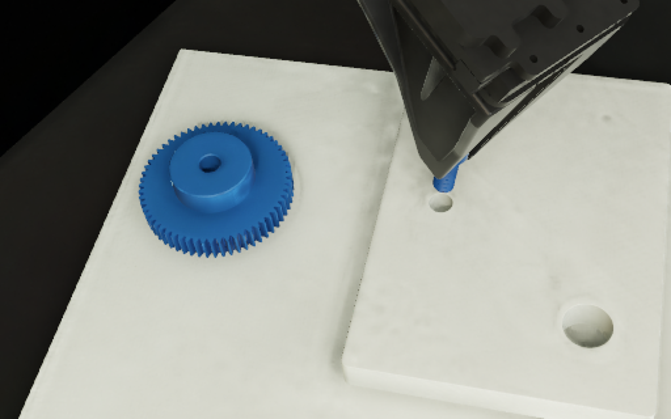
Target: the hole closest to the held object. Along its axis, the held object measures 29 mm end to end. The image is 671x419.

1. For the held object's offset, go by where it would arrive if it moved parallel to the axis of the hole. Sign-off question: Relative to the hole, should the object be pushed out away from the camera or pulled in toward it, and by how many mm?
In toward the camera, 3.9 mm
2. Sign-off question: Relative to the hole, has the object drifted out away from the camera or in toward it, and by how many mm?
Out away from the camera, 3.9 mm
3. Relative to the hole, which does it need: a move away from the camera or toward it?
toward
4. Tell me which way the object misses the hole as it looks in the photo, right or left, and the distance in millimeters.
Right, 0.8 millimeters
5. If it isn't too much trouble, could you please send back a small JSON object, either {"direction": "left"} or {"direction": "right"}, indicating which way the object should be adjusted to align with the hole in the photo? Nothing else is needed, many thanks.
{"direction": "left"}
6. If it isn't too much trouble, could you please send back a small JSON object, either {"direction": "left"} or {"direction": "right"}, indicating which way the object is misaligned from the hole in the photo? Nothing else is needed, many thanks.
{"direction": "right"}
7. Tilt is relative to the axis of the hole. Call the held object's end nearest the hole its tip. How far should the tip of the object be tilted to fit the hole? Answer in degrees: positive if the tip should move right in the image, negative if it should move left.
+8°
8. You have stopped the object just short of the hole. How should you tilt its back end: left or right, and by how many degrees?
Left, 8°
